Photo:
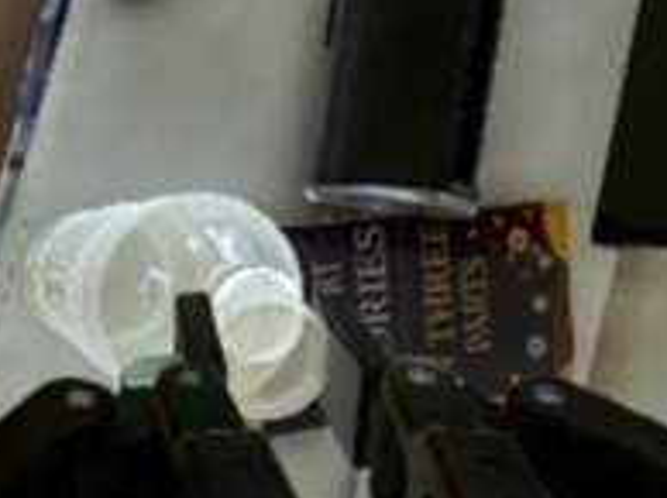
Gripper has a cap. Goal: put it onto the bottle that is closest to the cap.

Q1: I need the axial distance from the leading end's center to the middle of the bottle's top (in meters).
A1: 0.0079
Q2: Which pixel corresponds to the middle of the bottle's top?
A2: [264, 315]
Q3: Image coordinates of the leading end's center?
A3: [259, 345]
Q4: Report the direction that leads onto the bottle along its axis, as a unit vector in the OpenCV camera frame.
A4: [-0.28, -0.04, 0.96]
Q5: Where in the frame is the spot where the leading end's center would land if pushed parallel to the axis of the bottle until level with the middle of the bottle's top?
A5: [244, 340]
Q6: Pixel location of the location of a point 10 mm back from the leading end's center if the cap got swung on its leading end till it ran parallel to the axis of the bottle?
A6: [280, 352]
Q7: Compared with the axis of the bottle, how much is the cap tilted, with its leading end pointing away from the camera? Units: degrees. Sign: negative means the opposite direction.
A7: 12
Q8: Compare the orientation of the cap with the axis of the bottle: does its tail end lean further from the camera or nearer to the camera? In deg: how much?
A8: 12° nearer
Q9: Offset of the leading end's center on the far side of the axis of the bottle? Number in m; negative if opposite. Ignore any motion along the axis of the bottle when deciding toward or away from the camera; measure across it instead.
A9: -0.0033
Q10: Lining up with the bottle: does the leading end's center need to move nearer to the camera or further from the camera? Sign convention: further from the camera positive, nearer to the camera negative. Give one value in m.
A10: 0.0033
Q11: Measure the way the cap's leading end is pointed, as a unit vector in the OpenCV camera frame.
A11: [-0.02, -0.18, 0.98]
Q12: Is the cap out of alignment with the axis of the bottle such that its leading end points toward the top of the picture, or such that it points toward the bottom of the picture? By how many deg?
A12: 12° up
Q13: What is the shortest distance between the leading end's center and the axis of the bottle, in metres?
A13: 0.0077
